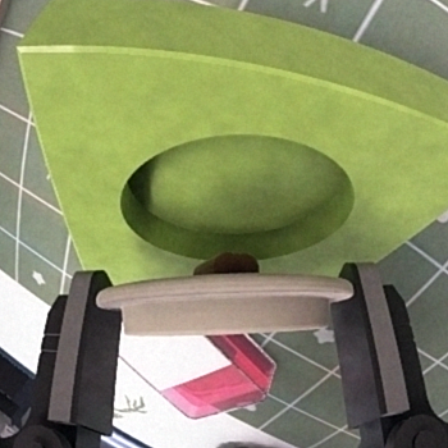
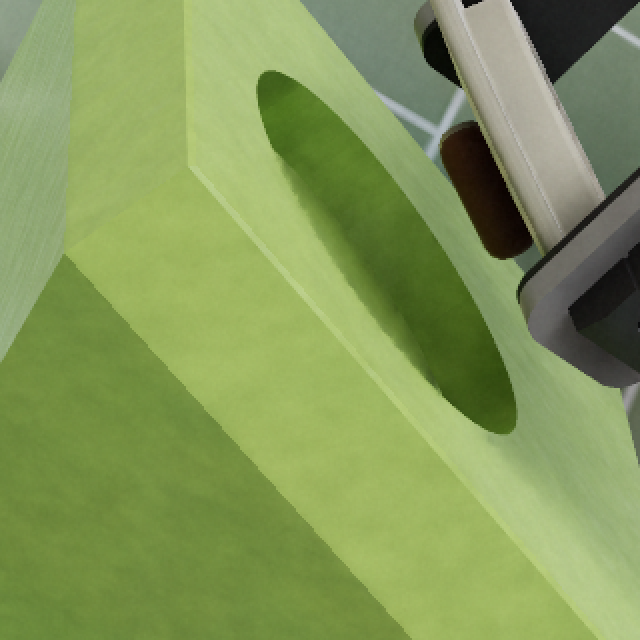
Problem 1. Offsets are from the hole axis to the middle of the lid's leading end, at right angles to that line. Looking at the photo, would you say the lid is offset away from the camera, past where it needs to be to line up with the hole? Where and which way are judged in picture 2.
No

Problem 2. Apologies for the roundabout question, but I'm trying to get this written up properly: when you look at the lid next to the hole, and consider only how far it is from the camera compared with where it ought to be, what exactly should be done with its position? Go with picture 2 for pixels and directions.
Move it farther from the camera

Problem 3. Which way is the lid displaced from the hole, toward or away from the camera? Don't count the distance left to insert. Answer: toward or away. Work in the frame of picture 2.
toward

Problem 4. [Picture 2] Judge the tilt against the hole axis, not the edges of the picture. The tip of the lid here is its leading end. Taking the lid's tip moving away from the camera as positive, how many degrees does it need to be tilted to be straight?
8.3°

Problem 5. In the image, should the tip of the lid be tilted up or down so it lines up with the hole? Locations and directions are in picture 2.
down
